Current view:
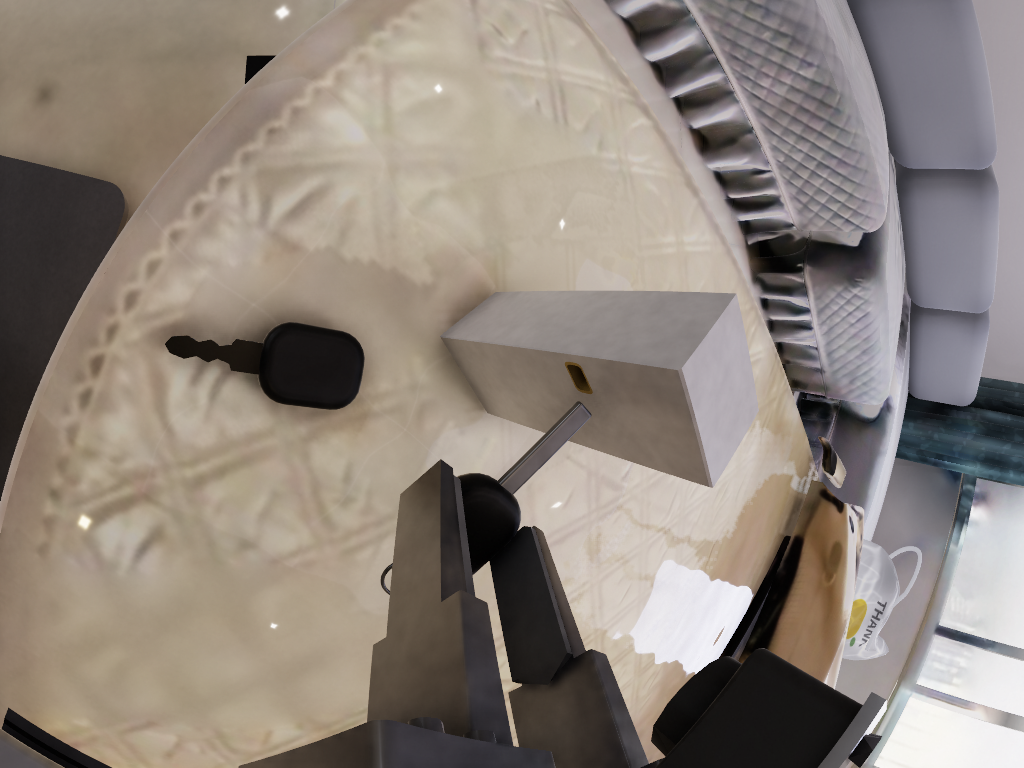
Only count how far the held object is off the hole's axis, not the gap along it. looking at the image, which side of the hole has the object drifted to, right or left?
right

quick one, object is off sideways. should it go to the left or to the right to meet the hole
to the left

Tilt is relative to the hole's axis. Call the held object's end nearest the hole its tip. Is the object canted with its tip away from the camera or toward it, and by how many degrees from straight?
Tip toward the camera, 21.9°
